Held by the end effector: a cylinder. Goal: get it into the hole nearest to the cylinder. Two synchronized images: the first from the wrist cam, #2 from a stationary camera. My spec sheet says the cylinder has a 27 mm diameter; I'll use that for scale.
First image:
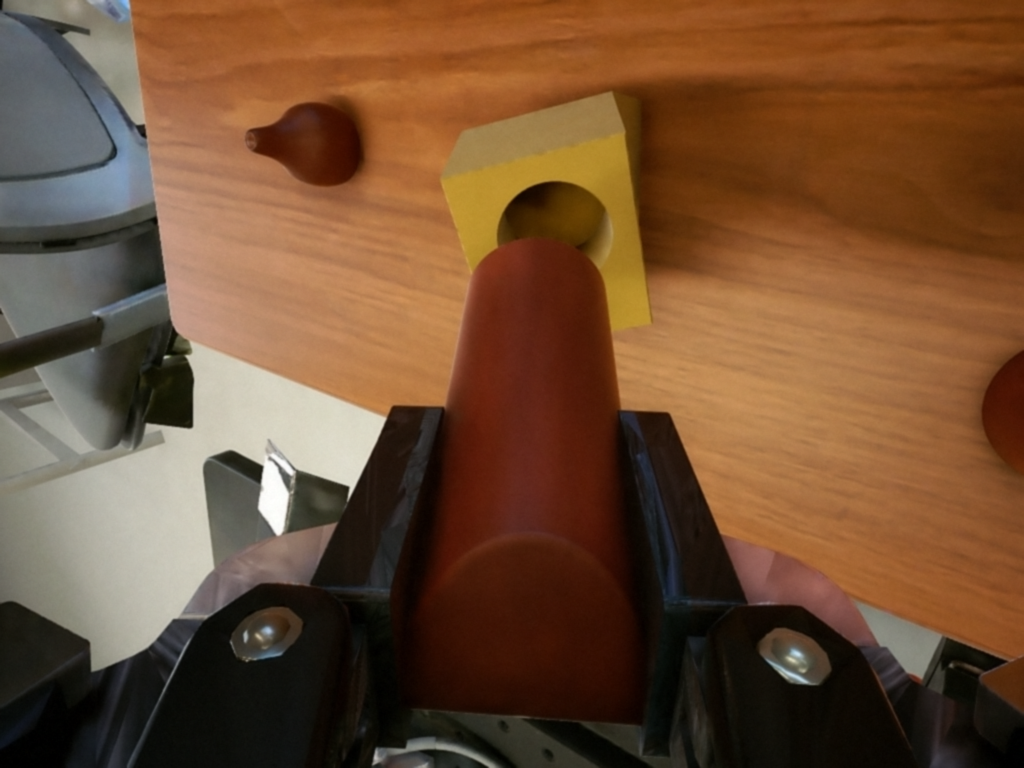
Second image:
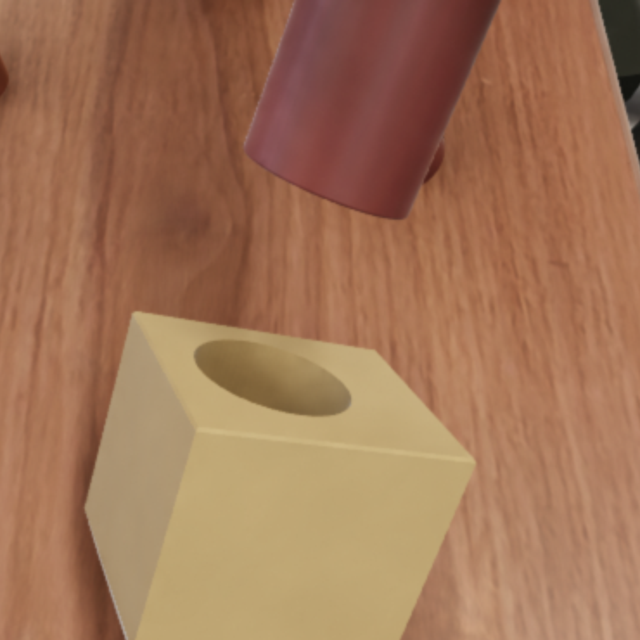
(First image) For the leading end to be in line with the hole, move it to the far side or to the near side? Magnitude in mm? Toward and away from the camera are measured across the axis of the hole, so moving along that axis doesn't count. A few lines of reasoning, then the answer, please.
The first image: leading end at (536, 300), hole at (554, 238)
The second image: leading end at (326, 182), hole at (273, 376)
Let g be the gap along the axis, d the offset away from the first image's camera, and s the offset to the right in the first image
s ≈ -3.5 mm
In the first image it looks 11.5 mm out along the axis: 0.4 g + 0.92 d + 0.03 s = 11.5
In the second image it looks 30.3 mm out along the axis: 0.93 g + 0.07 d + 0.35 s = 30.3
Solving: g = 34.1 mm, d = -2.2 mm
Answer: far side, 2.2 mm

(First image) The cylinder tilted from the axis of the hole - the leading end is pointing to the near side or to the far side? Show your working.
Leading end at (536, 300)
50 mm back along its center line: (529, 510)
If it were straight, that would be at (525, 492)
The difference has a component of 18.4 px to the far side
At about 5.23 px/mm, that's 18.4 / 5.23 = 3.5 mm
Its back end leans asin(3.5 / 50) = 4° that way, so its leading end points to the near side
Answer: near side

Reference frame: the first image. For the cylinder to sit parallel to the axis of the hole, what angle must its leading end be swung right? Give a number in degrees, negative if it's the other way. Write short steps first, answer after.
Leading end at (536, 300)
50 mm back along its center line: (529, 510)
If it were straight, that would be at (525, 492)
The difference has a component of 3.8 px right
At about 7.72 px/mm, that's 3.8 / 7.72 = 0.5 mm
Its back end leans asin(0.5 / 50) = 1° that way, so its leading end points left
Answer: 1

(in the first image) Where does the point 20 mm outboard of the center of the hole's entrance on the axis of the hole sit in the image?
(554, 277)

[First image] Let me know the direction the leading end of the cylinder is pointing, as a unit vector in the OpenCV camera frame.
[0.05, -0.66, 0.75]

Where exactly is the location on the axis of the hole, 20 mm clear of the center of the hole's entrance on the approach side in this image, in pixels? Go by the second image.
(309, 265)

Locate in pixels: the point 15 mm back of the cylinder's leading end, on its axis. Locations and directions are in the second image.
(364, 84)

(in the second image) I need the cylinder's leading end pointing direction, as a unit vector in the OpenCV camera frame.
[-0.37, 0.83, 0.42]

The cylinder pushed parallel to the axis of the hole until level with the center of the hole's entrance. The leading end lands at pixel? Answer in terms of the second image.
(263, 381)

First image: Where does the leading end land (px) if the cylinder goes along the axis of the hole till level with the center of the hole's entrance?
(539, 230)
